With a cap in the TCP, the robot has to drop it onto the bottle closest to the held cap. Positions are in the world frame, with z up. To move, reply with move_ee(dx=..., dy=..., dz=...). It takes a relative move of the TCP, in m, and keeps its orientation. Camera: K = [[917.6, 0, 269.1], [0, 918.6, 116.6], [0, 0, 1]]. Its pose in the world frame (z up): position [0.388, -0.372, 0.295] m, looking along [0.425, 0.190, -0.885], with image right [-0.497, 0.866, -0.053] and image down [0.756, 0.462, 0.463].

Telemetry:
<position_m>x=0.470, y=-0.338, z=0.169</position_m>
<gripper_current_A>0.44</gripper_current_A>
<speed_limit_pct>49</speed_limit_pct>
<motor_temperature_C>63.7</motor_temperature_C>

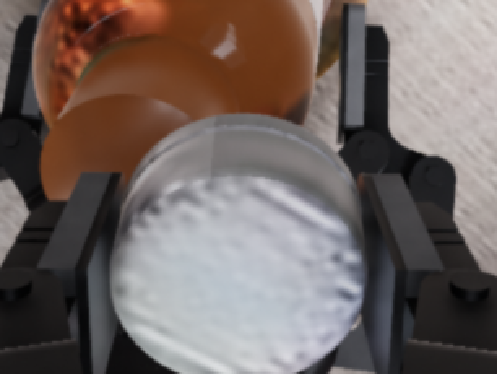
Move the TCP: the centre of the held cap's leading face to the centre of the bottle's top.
move_ee(dx=0.010, dy=-0.018, dz=-0.012)
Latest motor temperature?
63.7 C
